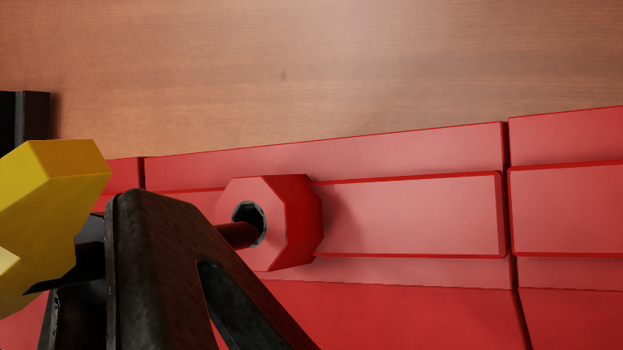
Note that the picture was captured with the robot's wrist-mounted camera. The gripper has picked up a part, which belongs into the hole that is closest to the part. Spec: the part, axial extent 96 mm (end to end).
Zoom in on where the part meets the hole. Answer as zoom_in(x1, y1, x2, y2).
zoom_in(180, 190, 310, 320)
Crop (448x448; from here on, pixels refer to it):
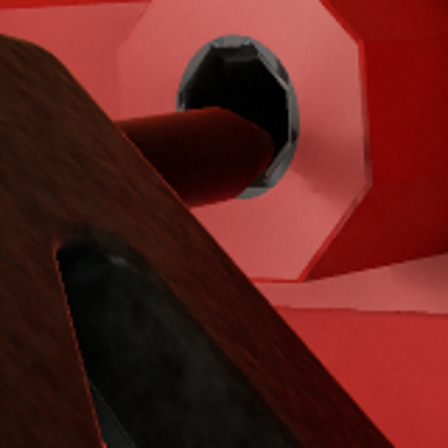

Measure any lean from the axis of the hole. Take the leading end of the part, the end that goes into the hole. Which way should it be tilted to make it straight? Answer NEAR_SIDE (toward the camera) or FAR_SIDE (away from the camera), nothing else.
NEAR_SIDE

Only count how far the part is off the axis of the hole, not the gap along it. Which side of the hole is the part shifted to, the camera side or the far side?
The camera side, 3.3 mm.

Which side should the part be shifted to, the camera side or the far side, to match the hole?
The far side, 3.3 mm.
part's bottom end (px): (258, 147)
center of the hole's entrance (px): (236, 117)
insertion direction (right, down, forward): [0.60, -0.02, 0.80]
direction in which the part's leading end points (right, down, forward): [0.38, 0.00, 0.92]
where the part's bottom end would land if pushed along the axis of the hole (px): (277, 144)
